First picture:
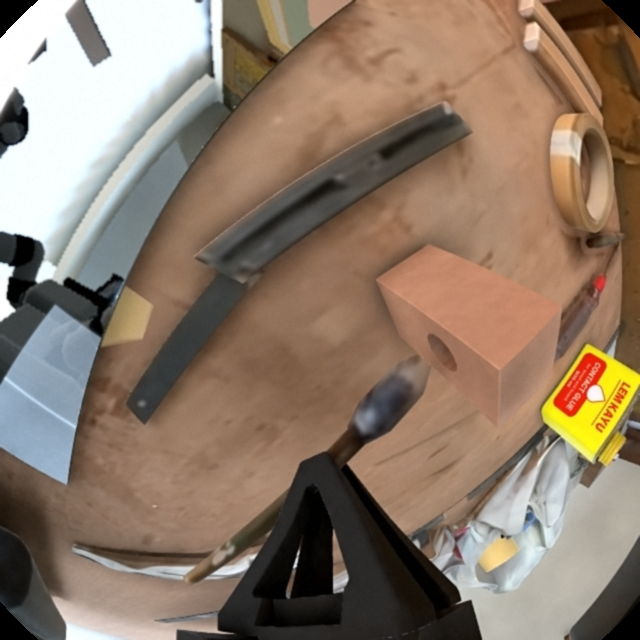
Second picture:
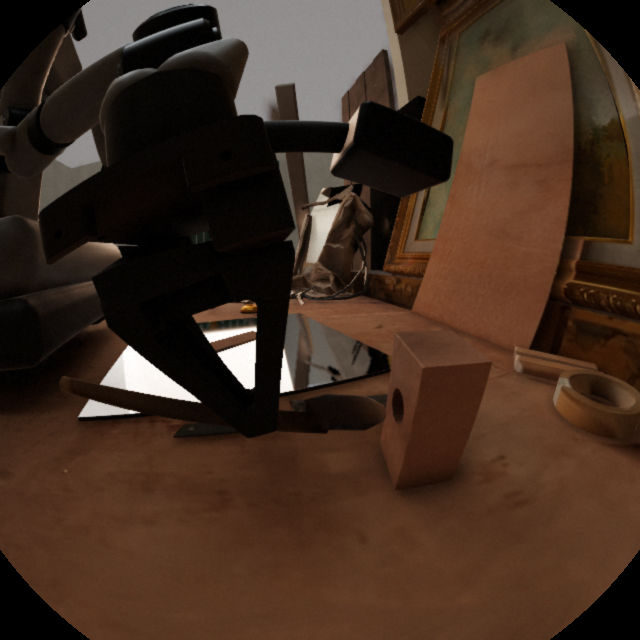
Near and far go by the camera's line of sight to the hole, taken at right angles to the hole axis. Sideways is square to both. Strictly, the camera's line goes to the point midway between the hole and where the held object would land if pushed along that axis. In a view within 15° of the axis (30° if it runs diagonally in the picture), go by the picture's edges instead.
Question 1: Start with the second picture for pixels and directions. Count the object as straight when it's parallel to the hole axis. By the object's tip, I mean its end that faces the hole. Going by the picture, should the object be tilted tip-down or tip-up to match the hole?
tip-up
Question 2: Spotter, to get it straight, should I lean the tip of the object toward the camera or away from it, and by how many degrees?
Toward the camera, 13.0°
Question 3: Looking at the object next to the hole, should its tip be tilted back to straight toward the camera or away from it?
Its tip should be tilted back toward the camera.
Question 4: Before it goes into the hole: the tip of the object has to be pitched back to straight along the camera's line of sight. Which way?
Toward the lens
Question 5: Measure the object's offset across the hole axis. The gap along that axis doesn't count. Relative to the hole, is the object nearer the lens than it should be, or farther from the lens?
Farther
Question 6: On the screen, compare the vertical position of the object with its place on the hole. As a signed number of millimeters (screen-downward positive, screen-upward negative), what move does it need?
-3 mm
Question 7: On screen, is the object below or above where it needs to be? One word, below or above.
below
